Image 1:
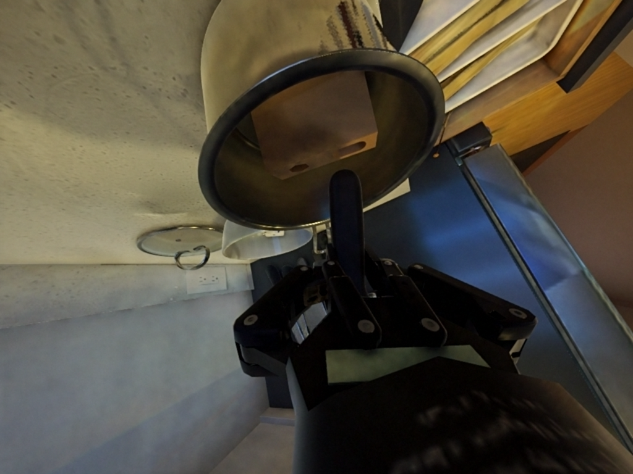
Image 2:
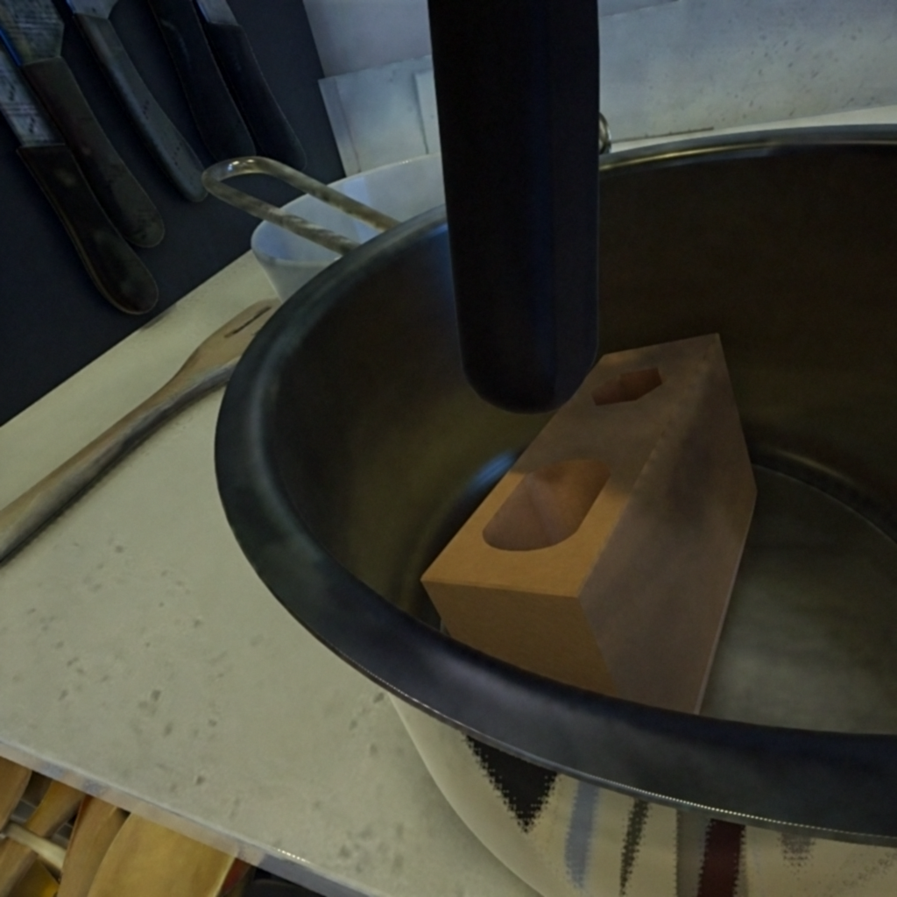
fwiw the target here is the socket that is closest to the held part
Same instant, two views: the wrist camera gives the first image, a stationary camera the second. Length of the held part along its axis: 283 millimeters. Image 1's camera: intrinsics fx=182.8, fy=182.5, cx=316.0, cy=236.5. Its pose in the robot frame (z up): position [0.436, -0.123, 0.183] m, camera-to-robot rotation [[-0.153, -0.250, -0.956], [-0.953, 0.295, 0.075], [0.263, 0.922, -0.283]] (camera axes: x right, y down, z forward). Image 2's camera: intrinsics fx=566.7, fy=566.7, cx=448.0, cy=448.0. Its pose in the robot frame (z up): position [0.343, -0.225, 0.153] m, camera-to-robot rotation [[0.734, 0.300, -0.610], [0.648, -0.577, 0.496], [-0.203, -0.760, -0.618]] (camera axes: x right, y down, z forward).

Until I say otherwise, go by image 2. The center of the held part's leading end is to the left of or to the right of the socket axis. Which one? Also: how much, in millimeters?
right, 4.4 mm
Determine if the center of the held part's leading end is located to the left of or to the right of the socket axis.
right
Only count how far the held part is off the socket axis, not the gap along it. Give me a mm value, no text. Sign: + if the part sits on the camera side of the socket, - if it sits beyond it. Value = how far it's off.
-8.7
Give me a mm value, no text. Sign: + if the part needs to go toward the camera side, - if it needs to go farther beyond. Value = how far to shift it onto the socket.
8.7
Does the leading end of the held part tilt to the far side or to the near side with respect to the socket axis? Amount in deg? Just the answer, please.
far side, 1.5°
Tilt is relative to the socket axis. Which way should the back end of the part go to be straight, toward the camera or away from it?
Away from the camera, by 1.5°.
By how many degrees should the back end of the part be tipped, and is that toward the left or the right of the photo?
16.2°, toward the left.
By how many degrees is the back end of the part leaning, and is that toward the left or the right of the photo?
16.2°, toward the right.
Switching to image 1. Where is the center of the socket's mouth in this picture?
[349, 150]
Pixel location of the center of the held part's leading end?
[343, 171]
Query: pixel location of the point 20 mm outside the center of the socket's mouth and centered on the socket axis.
[354, 171]
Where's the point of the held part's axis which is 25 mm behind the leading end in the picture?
[345, 196]
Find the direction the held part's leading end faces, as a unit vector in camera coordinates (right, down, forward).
[-0.04, -0.99, 0.15]
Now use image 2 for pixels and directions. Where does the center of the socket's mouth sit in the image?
[547, 501]
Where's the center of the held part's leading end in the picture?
[533, 410]
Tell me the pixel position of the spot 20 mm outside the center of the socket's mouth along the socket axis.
[511, 415]
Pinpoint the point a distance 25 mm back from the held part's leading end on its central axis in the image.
[525, 284]
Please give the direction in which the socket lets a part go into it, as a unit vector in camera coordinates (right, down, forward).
[0.40, 0.85, 0.36]
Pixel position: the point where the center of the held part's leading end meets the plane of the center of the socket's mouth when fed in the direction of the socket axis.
[559, 474]
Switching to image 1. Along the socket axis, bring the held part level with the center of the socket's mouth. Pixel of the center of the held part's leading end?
[339, 154]
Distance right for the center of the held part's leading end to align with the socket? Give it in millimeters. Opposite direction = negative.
9.6
